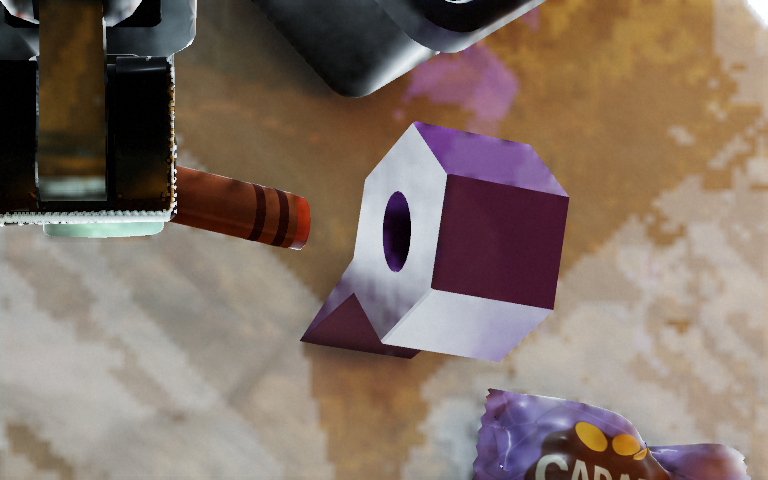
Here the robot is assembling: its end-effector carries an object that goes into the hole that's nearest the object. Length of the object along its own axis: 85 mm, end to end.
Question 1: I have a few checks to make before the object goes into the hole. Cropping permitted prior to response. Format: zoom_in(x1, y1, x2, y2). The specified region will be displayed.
zoom_in(130, 70, 470, 410)
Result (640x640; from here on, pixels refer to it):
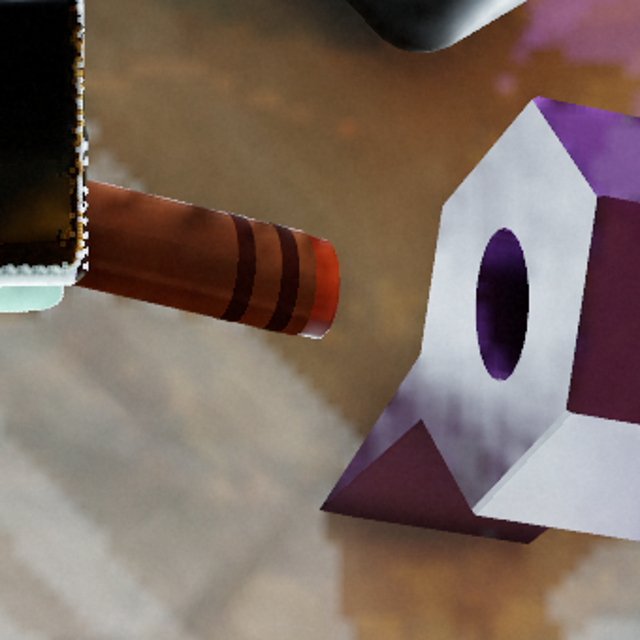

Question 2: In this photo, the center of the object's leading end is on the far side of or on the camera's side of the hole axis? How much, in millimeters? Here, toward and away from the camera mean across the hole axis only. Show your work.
Leading end at x=326, y=289, hole at x=501, y=304
Gap along the axis ≈ 18.9 mm
Pushed straight in, it lands at x=490, y=319
Its miss has a component of 8.2 px away from the camera
Scale that way ≈ 4.0 px/mm
Offset = 8.2 / 4.0 = 2.0 mm
=> far side, 2.0 mm

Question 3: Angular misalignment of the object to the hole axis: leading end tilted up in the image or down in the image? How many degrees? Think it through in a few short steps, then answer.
Leading end at x=326, y=289
20 mm back along its center line: x=150, y=248
If it were straight, that would be at x=145, y=257
The difference has a component of 10.1 px up in the image
At about 9.92 px/mm, that's 10.1 / 9.92 = 1.0 mm
Its tail end leans asin(1.0 / 20) = 3° that way, so its leading end points down in the image
=> down, 3 deg

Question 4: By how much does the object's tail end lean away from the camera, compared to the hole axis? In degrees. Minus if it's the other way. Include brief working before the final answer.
If it were straight, the object would be seen about 68° from end-on
It's seen about 65° from end-on
Its tail end leans 68 - 65 = 3° towards the camera, so its leading end points away from the camera
=> -3

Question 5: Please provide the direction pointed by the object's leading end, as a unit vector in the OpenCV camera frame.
[0.87, 0.21, 0.45]
